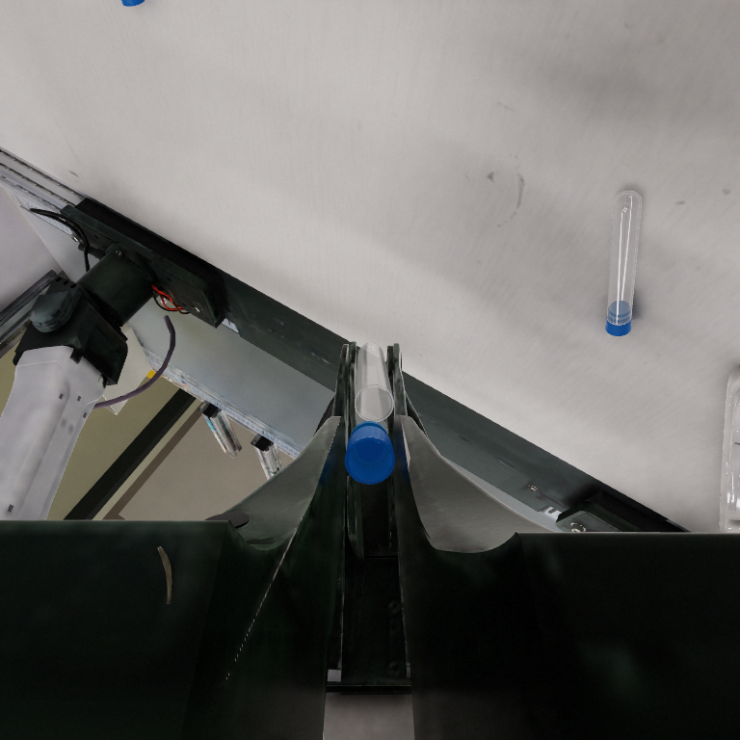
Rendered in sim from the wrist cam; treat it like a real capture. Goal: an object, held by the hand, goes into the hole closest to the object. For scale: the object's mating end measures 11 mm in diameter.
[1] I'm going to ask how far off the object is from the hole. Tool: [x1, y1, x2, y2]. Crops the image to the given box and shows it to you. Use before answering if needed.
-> [280, 350, 420, 490]
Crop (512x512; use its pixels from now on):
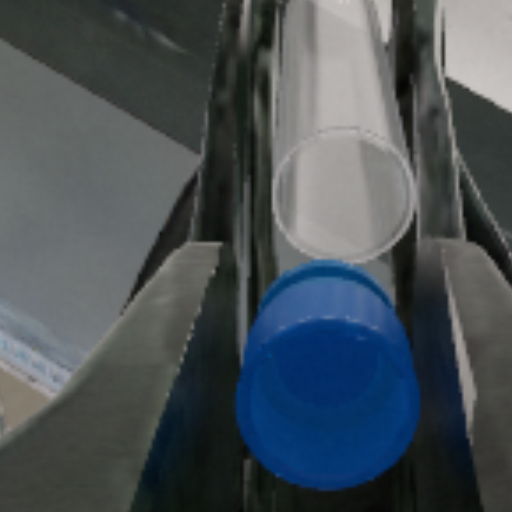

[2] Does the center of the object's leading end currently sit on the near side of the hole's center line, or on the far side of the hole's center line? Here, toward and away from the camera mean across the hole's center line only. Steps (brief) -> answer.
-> Leading end at (326, 318), hole at (344, 196)
Gap along the axis ≈ 11.5 mm
Pushed straight in, it lands at (324, 269)
Its miss has a component of 71.7 px to the far side
Scale that way ≈ 11.23 px/mm
Offset = 71.7 / 11.23 = 6.4 mm
Final answer: far side

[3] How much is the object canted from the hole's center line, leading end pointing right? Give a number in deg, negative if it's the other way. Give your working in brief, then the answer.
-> Leading end at (326, 318)
10 mm back along its center line: (327, 368)
If it were straight, that would be at (328, 368)
The difference has a component of 0.9 px left
At about 13.67 px/mm, that's 0.9 / 13.67 = 0.1 mm
Its back end leans asin(0.1 / 10) = 1° that way, so its leading end points right
Final answer: +1

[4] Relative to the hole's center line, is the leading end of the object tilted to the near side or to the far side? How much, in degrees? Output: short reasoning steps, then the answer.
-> Leading end at (326, 318)
10 mm back along its center line: (327, 368)
If it were straight, that would be at (328, 368)
The difference has a component of 0.0 px to the far side
At about 12.68 px/mm, that's 0.0 / 12.68 = 0.0 mm
Its back end leans asin(0.0 / 10) = 0° that way
Final answer: 0°
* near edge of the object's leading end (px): (322, 252)
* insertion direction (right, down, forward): [-0.01, -0.24, 0.97]
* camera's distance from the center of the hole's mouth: 15.4 cm
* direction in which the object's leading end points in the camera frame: [-0.01, -0.24, 0.97]
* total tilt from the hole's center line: 0°
